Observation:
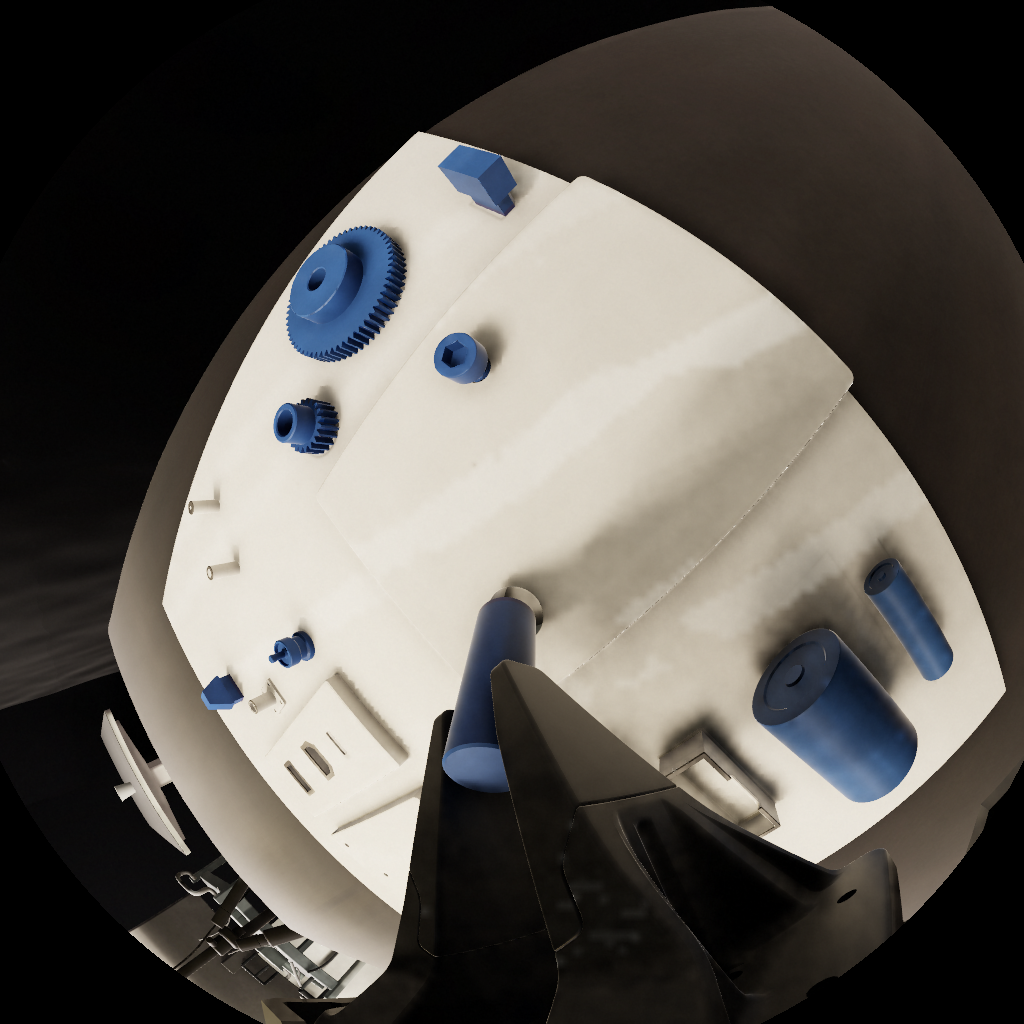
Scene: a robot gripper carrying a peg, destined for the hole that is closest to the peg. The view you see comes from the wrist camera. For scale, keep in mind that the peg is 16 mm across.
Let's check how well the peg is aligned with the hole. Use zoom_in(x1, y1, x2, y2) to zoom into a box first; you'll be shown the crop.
zoom_in(290, 540, 560, 810)
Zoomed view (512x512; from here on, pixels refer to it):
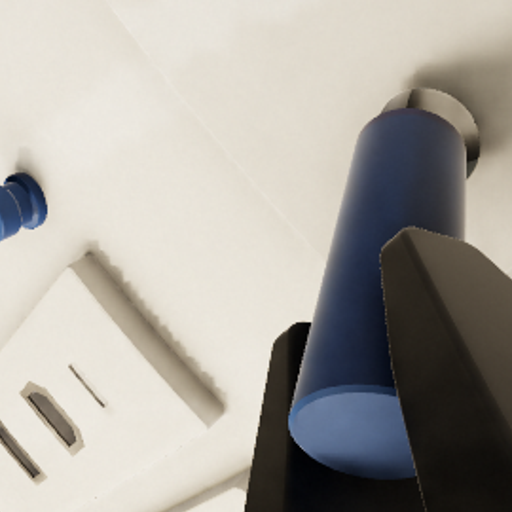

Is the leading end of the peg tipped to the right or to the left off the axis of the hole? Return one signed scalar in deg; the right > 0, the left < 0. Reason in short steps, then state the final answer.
Leading end at (410, 153)
30 mm back along its center line: (391, 301)
If it were straight, that would be at (315, 238)
The difference has a component of 67.9 px to the right
At about 8.51 px/mm, that's 67.9 / 8.51 = 8.0 mm
Its tail end leans asin(8.0 / 30) = 15° that way, so its leading end points to the left
Final answer: -15

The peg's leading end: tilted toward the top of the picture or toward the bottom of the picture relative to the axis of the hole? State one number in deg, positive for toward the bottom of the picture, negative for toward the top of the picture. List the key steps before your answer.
Leading end at (410, 153)
30 mm back along its center line: (391, 301)
If it were straight, that would be at (315, 238)
The difference has a component of 57.8 px toward the bottom of the picture
At about 7.8 px/mm, that's 57.8 / 7.8 = 7.4 mm
Its tail end leans asin(7.4 / 30) = 14° that way, so its leading end points toward the top of the picture
Final answer: -14
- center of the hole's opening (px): (426, 141)
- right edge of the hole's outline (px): (480, 147)
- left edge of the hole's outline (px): (375, 135)
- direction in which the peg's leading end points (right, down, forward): [0.06, -0.31, 0.95]
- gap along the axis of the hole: 7.1 mm
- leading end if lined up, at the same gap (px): (410, 156)
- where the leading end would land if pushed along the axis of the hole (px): (426, 139)
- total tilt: 21°
